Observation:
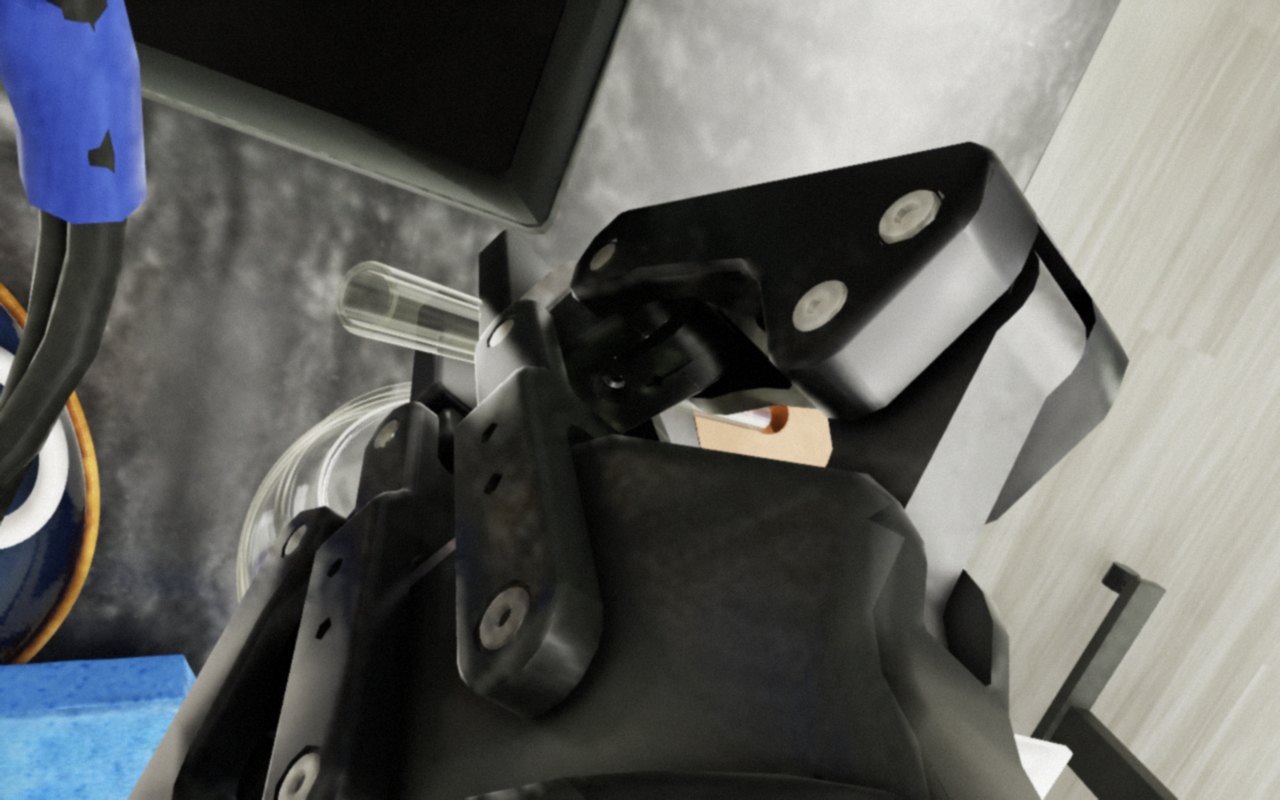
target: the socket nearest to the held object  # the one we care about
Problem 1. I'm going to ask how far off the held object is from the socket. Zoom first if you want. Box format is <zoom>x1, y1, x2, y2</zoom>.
<zoom>720, 360, 830, 470</zoom>
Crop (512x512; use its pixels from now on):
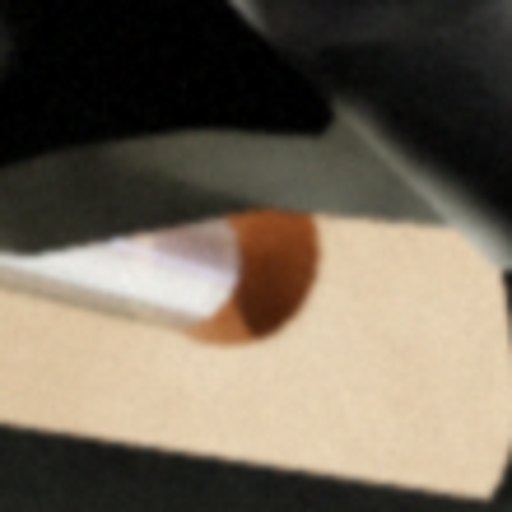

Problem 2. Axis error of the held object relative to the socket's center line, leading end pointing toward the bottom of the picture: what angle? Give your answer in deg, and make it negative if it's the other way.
0

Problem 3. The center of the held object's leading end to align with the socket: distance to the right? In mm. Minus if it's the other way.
3.6

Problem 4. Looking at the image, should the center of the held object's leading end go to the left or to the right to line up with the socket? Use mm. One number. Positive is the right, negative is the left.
3.6
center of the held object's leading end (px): (173, 260)
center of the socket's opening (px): (226, 252)
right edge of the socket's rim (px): (319, 250)
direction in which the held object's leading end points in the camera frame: [0.37, 0.09, 0.93]
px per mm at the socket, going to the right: 13.2
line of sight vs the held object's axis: 15°

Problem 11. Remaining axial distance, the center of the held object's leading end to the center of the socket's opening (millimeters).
Unclear when looking along the axis: roughly 0 to 29 mm. A side view would settle it.
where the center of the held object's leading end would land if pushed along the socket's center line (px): (178, 261)
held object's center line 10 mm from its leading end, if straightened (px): (138, 250)
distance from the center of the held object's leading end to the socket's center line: 3.7 mm
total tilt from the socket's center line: 0°
